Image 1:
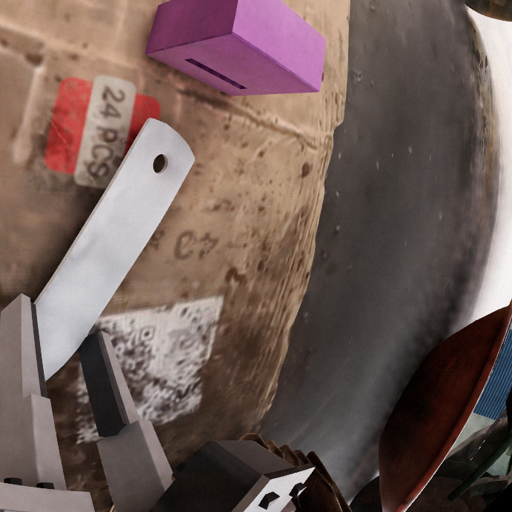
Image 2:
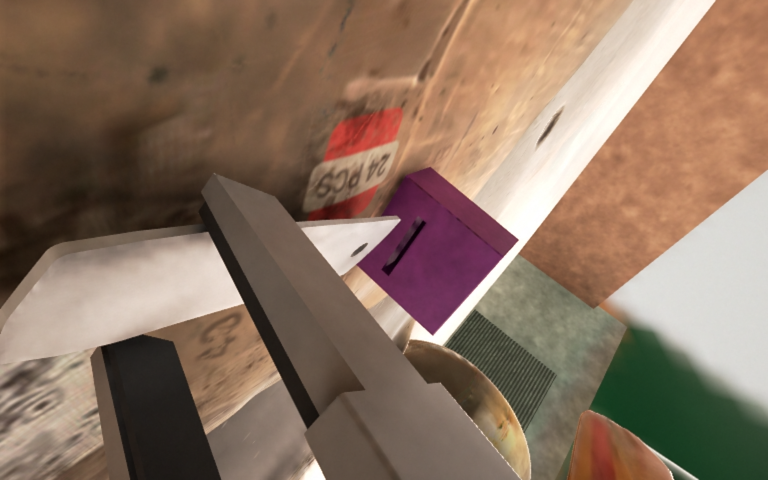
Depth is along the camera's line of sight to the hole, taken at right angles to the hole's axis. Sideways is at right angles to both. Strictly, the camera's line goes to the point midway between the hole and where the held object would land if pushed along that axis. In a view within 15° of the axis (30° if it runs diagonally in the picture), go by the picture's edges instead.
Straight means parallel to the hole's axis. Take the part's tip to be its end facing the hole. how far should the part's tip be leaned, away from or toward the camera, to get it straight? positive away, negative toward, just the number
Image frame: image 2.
-16°

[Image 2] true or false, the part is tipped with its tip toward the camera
false

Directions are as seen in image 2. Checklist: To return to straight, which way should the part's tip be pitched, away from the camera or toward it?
The tip should be pitched 16° toward the camera.

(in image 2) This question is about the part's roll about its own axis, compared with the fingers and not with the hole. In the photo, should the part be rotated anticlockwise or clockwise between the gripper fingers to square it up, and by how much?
It should be rotated 7° anticlockwise between the fingers.

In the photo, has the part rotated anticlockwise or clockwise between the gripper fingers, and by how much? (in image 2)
It has rotated 7° clockwise between the fingers.

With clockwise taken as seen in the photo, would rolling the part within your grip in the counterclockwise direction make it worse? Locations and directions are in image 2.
No

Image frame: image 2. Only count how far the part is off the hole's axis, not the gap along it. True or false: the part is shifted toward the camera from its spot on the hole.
True

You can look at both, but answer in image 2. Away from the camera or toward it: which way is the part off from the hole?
toward

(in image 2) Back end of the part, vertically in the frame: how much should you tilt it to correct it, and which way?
7°, down

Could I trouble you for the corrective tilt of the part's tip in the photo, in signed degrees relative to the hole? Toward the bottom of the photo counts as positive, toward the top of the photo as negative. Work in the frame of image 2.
-7°

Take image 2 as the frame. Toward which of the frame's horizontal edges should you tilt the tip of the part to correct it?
Toward the top edge

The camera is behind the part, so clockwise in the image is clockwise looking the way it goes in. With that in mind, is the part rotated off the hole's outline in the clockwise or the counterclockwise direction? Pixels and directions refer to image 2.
It's rotated off in the clockwise direction.

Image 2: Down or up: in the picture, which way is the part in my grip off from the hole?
up
